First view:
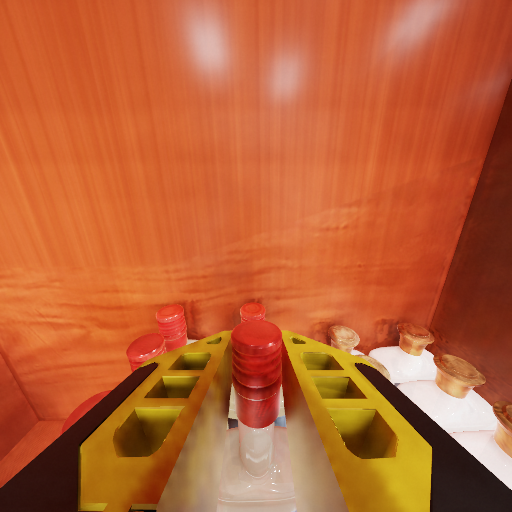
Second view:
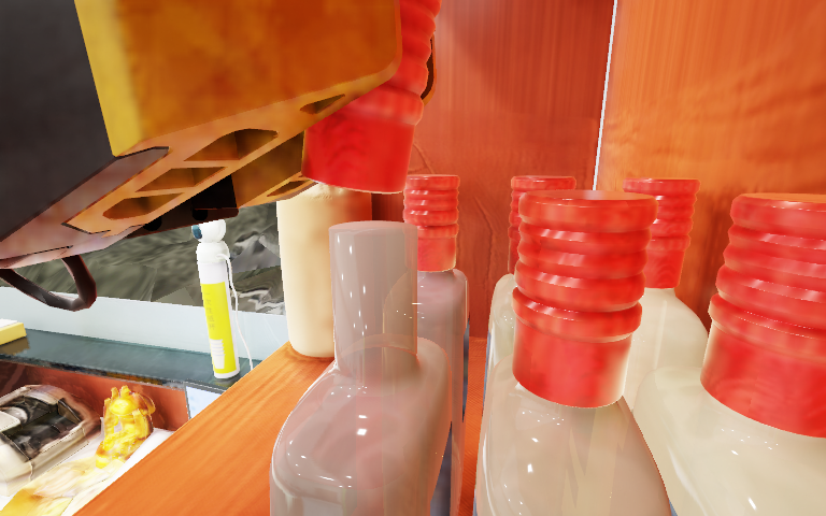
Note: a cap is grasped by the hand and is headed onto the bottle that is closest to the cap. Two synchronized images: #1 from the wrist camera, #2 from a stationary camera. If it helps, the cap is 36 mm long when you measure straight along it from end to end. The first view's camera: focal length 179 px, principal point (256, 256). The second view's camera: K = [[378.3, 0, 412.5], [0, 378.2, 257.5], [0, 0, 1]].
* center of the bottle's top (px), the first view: (255, 410)
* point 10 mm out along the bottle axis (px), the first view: (255, 395)
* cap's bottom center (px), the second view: (353, 183)
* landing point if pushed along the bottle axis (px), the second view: (355, 227)
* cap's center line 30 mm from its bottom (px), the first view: (256, 344)
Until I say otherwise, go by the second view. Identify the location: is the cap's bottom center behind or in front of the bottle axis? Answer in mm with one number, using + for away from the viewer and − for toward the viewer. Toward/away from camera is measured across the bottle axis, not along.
1
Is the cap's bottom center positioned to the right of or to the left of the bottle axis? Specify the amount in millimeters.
left, 4 mm
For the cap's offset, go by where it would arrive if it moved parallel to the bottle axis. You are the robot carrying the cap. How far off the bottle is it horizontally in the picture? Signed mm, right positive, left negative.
-4 mm
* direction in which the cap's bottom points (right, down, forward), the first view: [0.01, 0.99, 0.12]
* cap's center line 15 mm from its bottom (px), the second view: (364, 104)
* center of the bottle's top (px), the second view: (373, 227)
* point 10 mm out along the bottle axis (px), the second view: (372, 178)
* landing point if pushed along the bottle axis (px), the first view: (257, 418)
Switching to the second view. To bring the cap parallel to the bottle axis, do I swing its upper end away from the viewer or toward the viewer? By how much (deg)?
away, 5°
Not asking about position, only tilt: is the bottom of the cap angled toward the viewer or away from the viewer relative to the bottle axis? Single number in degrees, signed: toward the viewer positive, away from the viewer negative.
-5
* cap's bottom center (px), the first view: (257, 405)
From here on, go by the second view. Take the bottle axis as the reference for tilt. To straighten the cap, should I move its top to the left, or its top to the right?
Top to the left
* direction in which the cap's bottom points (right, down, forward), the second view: [-0.18, 0.94, 0.30]
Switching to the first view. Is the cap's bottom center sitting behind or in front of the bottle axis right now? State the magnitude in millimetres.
in front, 4 mm
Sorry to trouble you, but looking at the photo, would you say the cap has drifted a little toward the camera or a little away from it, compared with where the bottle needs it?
toward
